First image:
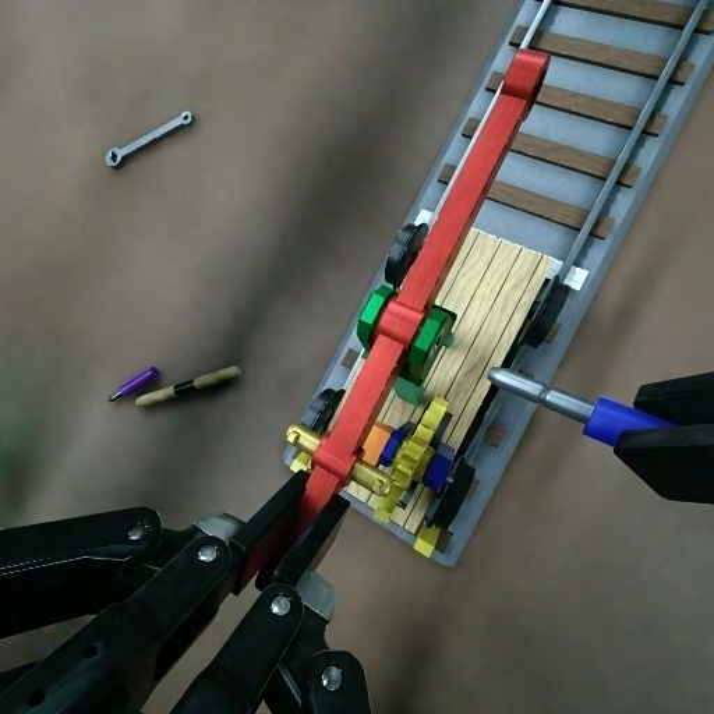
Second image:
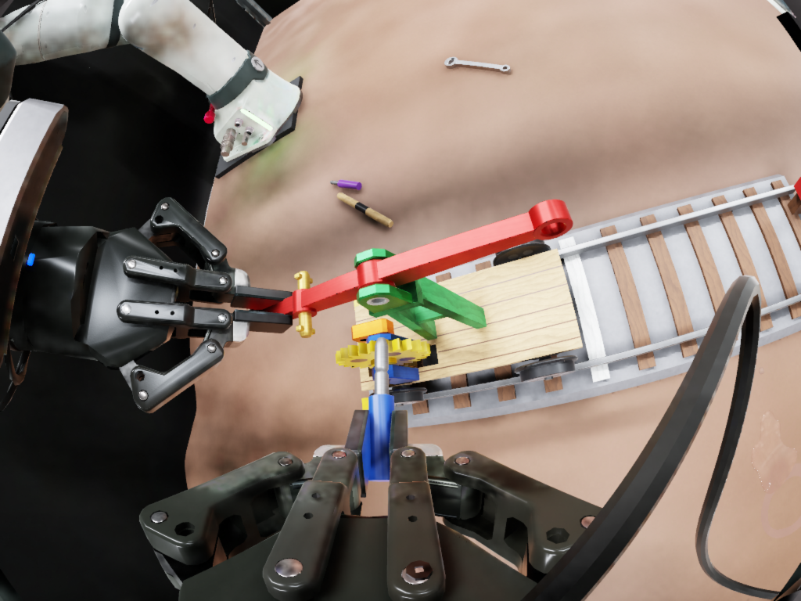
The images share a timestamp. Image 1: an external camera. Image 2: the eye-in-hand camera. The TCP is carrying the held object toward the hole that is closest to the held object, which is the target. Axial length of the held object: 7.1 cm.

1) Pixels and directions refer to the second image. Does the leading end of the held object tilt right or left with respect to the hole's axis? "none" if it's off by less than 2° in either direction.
Right
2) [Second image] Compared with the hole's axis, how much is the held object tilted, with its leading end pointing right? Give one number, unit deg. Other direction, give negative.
5
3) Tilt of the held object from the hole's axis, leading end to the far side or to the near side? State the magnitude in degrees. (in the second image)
13° to the far side
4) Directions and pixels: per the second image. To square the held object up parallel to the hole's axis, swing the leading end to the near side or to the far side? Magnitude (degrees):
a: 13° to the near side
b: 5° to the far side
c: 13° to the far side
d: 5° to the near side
a
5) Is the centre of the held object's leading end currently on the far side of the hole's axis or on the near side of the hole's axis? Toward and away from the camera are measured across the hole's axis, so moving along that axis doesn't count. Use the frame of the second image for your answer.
Far side
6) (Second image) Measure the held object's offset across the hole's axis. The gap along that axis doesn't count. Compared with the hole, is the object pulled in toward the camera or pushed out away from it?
Pushed out
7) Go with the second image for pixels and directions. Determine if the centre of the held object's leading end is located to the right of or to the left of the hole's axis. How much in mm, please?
0.2 mm left
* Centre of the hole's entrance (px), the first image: x=436, y=343
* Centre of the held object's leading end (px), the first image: x=490, y=372
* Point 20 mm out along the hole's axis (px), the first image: x=491, y=369
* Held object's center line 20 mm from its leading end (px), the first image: x=551, y=397
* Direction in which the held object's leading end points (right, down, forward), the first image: [-0.79, -0.37, 0.49]
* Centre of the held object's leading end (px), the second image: x=381, y=339
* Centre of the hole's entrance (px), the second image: x=377, y=301
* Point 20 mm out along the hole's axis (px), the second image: x=381, y=338
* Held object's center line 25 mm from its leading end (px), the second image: x=381, y=385
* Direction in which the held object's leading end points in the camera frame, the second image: [-0.02, -0.84, 0.54]
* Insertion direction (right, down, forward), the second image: [-0.11, -0.94, 0.33]
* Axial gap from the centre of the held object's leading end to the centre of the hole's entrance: 20.2 mm
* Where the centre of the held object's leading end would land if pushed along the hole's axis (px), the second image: x=377, y=302
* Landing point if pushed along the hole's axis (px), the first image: x=435, y=346
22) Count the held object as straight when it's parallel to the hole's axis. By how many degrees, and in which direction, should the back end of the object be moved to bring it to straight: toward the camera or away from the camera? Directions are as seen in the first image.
14°, away from the camera
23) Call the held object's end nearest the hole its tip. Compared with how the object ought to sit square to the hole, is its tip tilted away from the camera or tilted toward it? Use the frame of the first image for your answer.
Away from the camera
